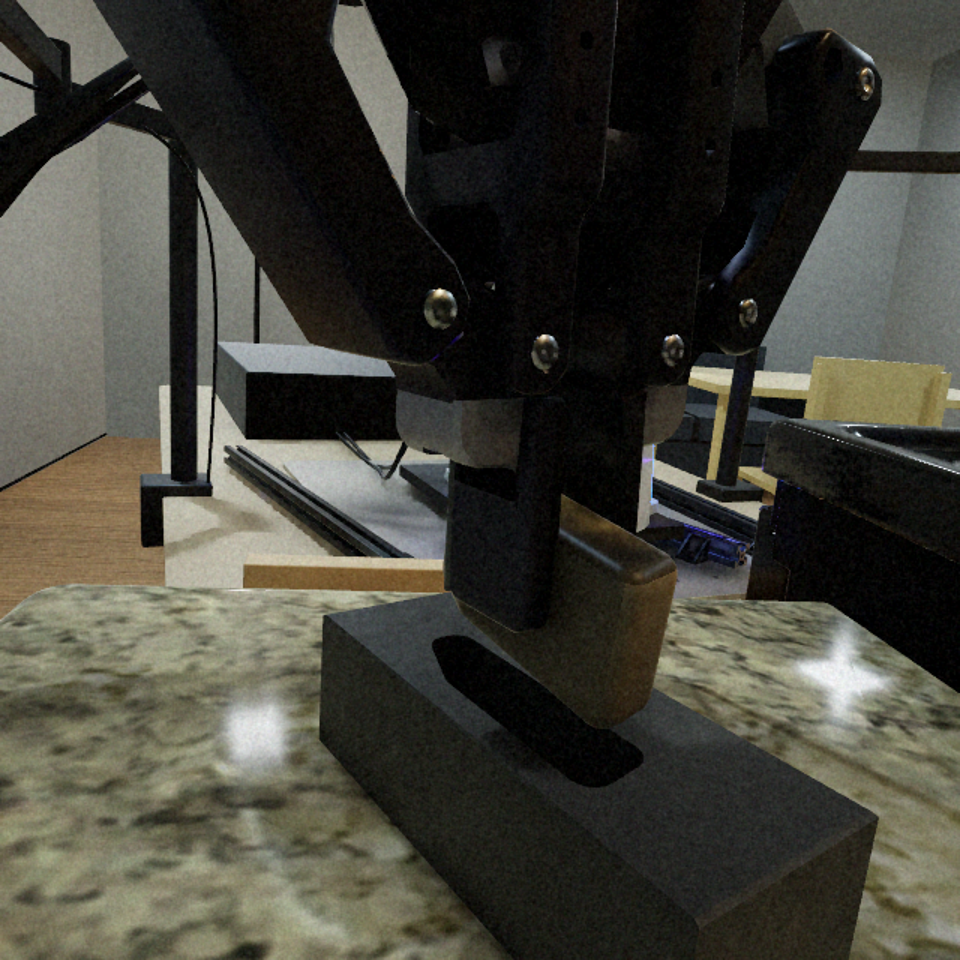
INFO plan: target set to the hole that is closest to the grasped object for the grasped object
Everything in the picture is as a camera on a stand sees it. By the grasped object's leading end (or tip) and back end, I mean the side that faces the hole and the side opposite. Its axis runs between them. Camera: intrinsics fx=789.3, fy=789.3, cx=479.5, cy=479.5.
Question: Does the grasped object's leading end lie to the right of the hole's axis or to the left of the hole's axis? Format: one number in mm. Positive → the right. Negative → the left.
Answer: 0.6

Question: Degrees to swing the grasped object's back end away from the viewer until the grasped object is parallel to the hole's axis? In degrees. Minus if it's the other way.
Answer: 6
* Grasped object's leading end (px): (522, 642)
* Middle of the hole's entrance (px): (513, 698)
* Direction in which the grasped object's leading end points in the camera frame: [-0.13, 0.94, 0.33]
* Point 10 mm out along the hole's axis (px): (518, 647)
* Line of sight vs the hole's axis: 62°
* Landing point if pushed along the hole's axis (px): (516, 696)
